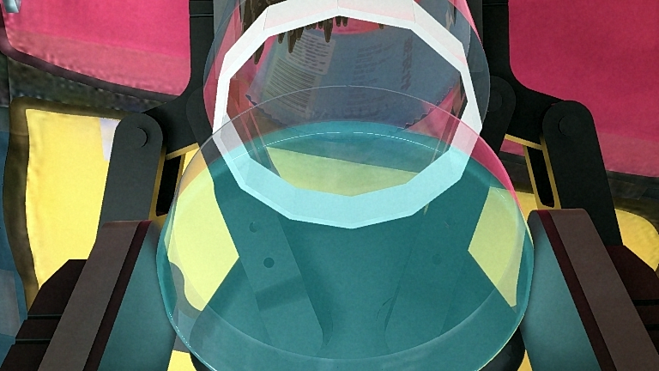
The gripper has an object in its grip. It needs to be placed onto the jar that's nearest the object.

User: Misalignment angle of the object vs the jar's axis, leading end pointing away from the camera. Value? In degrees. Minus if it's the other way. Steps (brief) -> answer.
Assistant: If it were straight, the object would be seen about 45° from end-on
It's seen about 38° from end-on
Its tail end leans 45 - 38 = 7° toward the camera, so its leading end points away from the camera
Answer: 7

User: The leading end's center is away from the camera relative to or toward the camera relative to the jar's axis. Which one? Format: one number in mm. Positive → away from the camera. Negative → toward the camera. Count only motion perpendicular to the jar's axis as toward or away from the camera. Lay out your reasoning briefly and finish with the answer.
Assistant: Leading end at x=344, y=241, jar at x=345, y=132
Gap along the axis ≈ 22.8 mm
Pushed straight on, it lands at x=344, y=153
Its miss has a component of 20.7 px away from the camera
Scale that way ≈ 4.41 px/mm
Offset = 20.7 / 4.41 = 4.7 mm
Answer: 4.7
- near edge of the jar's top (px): x=346, y=8
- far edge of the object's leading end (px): x=343, y=360
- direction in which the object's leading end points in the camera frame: [0.01, -0.55, 0.84]
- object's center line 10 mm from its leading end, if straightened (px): x=343, y=289
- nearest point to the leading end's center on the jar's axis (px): x=345, y=219
